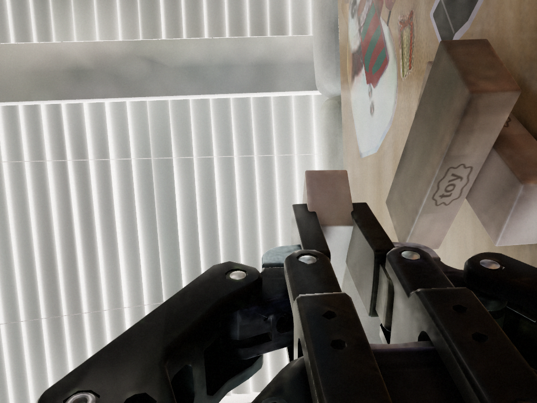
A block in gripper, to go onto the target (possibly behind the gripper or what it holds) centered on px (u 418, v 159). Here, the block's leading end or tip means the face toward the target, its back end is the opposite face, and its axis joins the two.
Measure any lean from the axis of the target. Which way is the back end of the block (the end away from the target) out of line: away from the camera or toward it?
Away from the camera
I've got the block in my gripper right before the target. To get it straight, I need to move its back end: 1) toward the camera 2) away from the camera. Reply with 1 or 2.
1
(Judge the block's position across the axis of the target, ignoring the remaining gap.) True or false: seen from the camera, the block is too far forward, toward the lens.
False
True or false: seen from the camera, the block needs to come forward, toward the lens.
True
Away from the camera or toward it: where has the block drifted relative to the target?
Away from it
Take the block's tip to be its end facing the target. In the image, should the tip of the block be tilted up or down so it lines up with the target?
up
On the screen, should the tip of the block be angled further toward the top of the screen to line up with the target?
Yes
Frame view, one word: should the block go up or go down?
up
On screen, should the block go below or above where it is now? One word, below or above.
above
